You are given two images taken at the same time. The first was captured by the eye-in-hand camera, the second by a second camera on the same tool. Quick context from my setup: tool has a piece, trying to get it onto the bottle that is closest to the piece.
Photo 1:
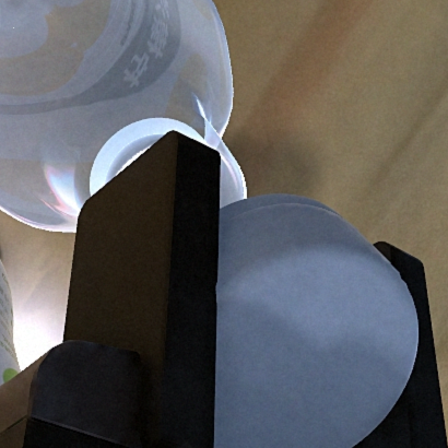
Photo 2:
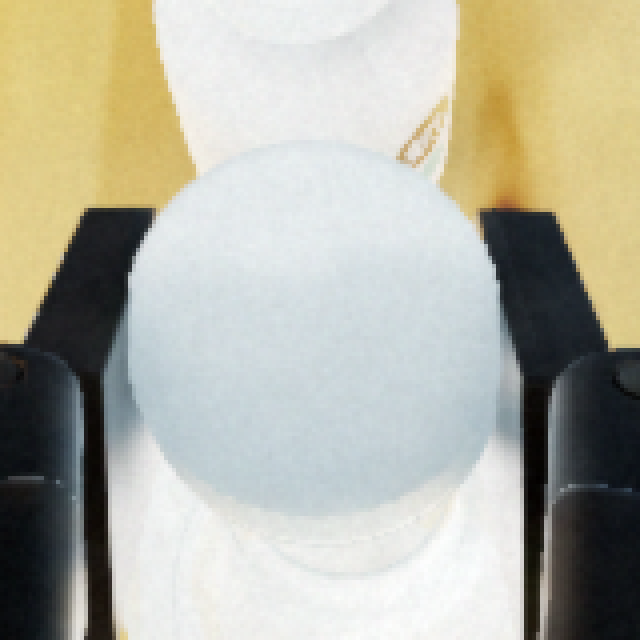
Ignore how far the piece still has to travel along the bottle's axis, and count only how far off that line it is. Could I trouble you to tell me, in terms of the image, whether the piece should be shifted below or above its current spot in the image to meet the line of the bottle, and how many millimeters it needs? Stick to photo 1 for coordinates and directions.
Below, 2.4 mm

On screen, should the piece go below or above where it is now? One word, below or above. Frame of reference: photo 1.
below
